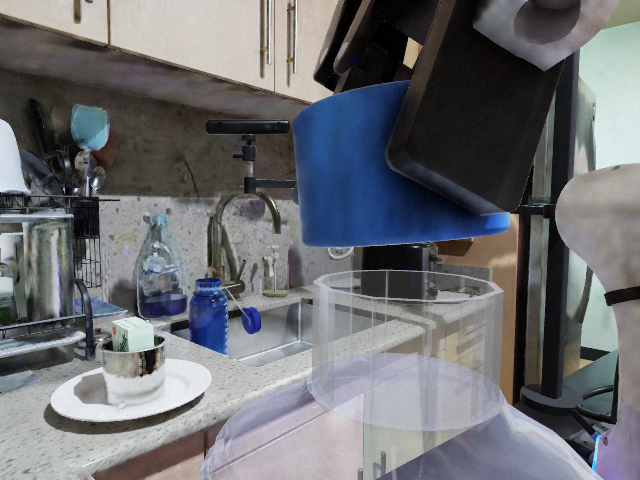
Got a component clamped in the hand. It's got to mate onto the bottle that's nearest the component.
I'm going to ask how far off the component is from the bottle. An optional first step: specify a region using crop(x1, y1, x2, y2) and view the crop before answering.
crop(170, 10, 540, 380)
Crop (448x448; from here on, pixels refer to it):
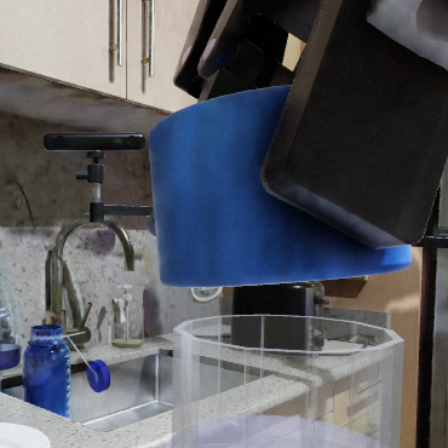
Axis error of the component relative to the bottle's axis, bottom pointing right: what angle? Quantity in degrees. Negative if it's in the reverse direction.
+6
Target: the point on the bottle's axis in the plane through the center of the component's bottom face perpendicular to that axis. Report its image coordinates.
(284,280)
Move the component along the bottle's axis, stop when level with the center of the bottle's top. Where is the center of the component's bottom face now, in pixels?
(280,324)
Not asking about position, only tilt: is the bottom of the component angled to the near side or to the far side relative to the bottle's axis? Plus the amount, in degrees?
Near side, 1°
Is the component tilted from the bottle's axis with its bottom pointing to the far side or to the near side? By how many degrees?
Near side, 1°
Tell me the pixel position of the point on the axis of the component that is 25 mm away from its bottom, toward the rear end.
(270,132)
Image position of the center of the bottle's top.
(283,329)
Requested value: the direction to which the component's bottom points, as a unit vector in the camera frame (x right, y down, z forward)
[0.09, 1.00, 0.04]
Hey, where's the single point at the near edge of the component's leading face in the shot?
(280,287)
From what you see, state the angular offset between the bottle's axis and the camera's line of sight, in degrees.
81°
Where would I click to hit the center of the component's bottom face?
(281,278)
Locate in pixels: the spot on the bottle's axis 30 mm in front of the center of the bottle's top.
(287,143)
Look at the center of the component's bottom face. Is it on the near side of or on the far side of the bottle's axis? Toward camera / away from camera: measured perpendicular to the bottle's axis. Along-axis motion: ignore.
Far side
